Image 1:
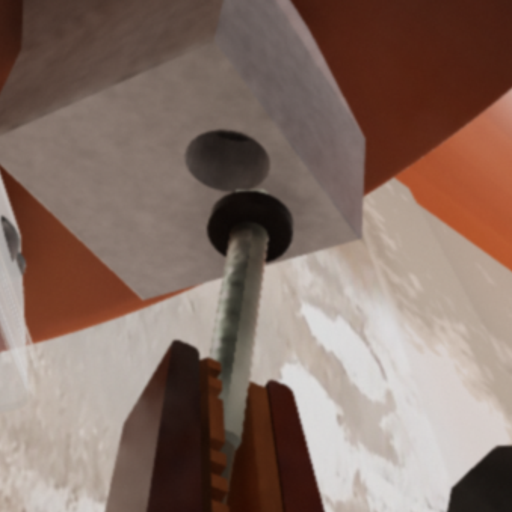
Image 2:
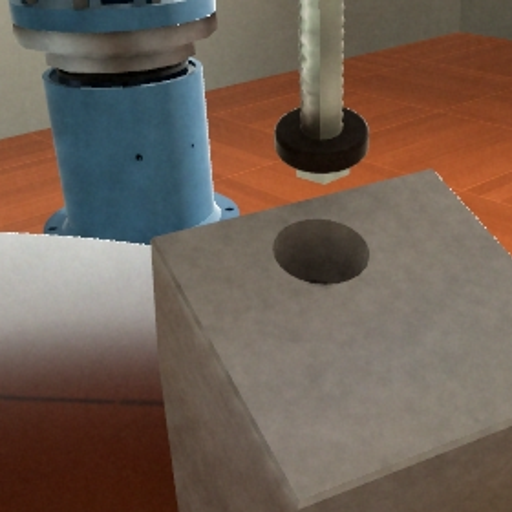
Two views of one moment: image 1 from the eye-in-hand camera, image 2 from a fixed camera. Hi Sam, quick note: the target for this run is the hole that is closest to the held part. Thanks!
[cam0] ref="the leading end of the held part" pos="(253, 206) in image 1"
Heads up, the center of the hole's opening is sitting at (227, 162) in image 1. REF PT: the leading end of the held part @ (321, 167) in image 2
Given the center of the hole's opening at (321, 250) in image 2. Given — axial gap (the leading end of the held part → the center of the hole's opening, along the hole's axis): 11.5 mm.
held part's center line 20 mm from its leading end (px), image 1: (240, 295)
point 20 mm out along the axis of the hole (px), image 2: (334, 144)
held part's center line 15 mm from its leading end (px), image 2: (321, 78)
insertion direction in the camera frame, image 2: [-0.10, 0.68, 0.73]
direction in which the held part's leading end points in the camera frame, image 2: [0.00, 0.70, 0.72]
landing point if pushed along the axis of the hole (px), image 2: (315, 224)
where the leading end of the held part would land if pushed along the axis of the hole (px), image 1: (260, 159)

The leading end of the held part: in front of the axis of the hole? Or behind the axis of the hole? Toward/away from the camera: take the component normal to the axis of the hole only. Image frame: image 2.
behind

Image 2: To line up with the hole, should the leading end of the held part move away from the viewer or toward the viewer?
toward

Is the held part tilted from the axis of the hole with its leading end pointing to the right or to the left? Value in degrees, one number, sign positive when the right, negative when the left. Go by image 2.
6

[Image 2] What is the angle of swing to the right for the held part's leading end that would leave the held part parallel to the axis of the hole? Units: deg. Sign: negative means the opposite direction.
-6
